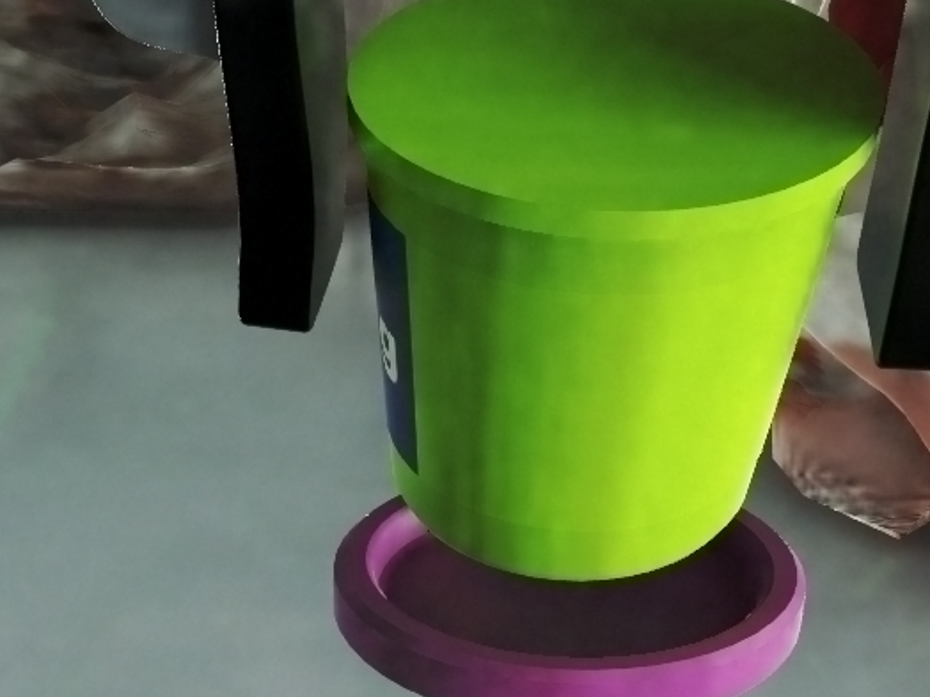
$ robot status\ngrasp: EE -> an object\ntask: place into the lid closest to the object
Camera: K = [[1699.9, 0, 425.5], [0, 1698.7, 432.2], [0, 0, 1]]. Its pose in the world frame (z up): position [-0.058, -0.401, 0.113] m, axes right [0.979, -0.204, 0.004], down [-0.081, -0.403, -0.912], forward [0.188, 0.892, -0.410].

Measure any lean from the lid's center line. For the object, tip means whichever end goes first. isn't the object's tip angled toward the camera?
no

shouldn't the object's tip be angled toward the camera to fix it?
yes

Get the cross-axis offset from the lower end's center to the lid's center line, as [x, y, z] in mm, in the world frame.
[0.2, -0.4, 0.0]
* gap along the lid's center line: 11 mm

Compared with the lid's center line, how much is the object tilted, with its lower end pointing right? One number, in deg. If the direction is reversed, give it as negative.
-1

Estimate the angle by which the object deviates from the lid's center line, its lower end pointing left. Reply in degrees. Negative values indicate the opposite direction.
1

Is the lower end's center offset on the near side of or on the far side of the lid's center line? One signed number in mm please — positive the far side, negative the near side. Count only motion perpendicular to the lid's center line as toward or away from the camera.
0

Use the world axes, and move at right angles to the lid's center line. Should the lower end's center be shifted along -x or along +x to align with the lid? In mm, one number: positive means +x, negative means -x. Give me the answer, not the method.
0

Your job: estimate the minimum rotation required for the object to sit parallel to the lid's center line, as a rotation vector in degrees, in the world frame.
[-15, 4, 0]
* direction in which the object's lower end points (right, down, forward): [0.01, 0.77, 0.64]
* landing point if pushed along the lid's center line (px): (565, 555)

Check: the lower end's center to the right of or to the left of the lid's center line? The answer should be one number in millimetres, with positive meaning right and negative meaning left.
0

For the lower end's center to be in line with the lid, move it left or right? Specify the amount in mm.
0 mm
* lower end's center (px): (569, 467)
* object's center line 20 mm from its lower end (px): (578, 316)
